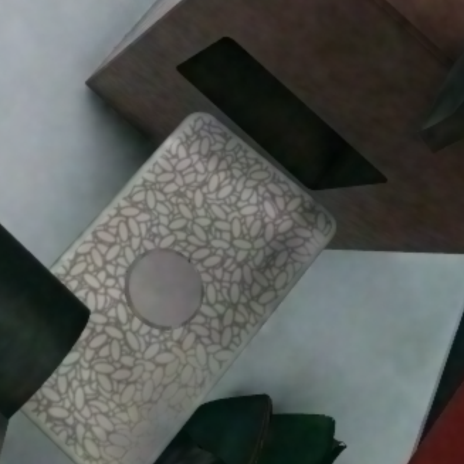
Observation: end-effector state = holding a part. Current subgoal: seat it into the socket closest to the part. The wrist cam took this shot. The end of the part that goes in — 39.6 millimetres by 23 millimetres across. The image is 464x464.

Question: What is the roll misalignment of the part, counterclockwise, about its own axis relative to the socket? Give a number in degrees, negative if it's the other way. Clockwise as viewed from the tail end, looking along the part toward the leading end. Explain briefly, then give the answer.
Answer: Across its leading end, its midline runs from (189, 119) to (318, 226)
Matched to the socket, that would run from (194, 116) to (310, 227)
So it's rolled about 11° counterclockwise
Answer: 11
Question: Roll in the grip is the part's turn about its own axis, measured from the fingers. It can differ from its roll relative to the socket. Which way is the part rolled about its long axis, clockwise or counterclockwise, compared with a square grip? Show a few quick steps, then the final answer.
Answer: Across its leading end, its midline runs from (189, 119) to (318, 226)
Square in the fingers, that would run from (194, 116) to (310, 227)
So it's rolled about 11° counterclockwise
Answer: Counterclockwise
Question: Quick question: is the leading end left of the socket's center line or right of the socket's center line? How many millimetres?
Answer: 3.3 mm right
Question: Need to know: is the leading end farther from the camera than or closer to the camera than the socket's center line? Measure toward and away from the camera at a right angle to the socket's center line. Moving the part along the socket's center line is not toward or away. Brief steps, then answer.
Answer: Leading end at (252, 171), socket at (273, 120)
Gap along the axis ≈ 8.9 mm
Pushed straight in, it lands at (274, 143)
Its miss has a component of 19.0 px farther from the camera
Scale that way ≈ 1.95 px/mm
Offset = 19.0 / 1.95 = 9.7 mm
Answer: Farther
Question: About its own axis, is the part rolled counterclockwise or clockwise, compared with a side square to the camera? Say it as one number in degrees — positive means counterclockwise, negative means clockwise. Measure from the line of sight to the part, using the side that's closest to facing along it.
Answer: -8
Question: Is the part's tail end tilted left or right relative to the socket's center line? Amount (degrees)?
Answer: 2° left
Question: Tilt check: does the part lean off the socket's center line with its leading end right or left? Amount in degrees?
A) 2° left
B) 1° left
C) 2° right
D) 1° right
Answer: C
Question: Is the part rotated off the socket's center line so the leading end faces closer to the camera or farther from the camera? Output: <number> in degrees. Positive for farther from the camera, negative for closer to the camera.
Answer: -1
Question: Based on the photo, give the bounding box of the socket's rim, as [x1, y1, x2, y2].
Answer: [173, 34, 391, 191]
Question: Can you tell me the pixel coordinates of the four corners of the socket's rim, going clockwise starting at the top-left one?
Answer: (173, 67), (227, 34), (391, 182), (310, 191)
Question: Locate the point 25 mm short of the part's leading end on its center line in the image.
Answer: (186, 254)
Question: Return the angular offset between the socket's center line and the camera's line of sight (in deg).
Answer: 63
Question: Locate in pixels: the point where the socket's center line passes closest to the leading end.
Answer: (250, 149)
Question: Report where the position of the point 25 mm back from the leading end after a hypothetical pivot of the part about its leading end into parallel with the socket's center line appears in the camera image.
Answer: (189, 256)
